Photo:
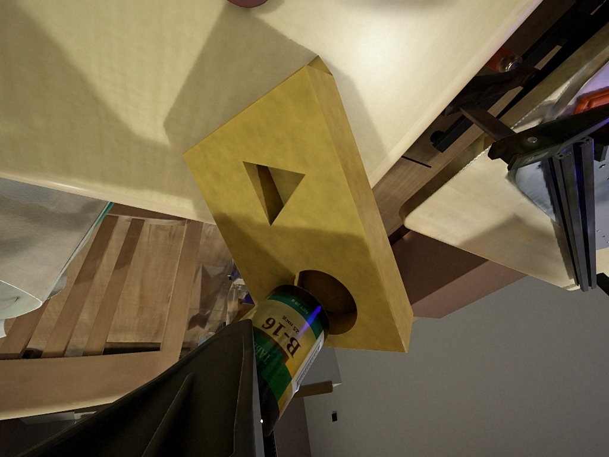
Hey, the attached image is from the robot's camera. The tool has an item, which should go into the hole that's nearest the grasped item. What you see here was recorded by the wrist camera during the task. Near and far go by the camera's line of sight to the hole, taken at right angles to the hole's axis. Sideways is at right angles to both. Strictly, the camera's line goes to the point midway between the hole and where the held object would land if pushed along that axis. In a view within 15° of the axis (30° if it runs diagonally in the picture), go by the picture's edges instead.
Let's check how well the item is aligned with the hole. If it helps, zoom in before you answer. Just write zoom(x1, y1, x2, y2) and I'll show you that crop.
zoom(210, 240, 400, 430)
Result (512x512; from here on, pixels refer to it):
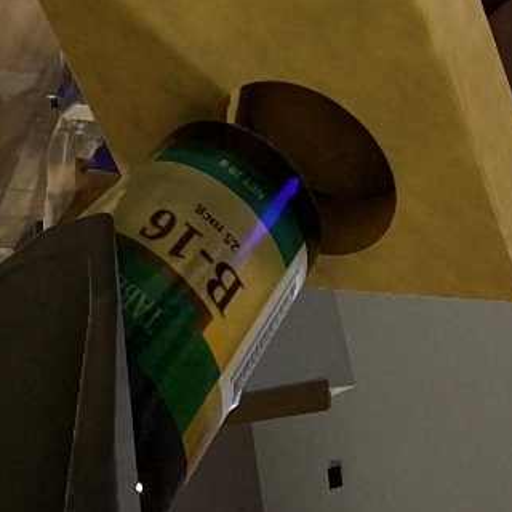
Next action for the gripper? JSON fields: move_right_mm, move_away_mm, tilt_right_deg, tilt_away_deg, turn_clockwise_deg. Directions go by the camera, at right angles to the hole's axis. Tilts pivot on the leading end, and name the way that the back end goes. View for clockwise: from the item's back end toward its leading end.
{"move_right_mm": 7.2, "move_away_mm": -18.7, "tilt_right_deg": 2, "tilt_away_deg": 1, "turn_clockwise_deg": 0}
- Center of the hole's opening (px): (295, 171)
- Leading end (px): (239, 197)
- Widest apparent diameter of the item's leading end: 186 px
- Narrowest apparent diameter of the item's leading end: 121 px
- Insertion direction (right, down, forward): [0.46, -0.36, 0.81]
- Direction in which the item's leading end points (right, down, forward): [0.48, -0.33, 0.81]
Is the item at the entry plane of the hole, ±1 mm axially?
Yes
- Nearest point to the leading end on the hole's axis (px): (294, 173)
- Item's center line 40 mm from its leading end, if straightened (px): (144, 325)
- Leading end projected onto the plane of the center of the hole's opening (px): (241, 195)
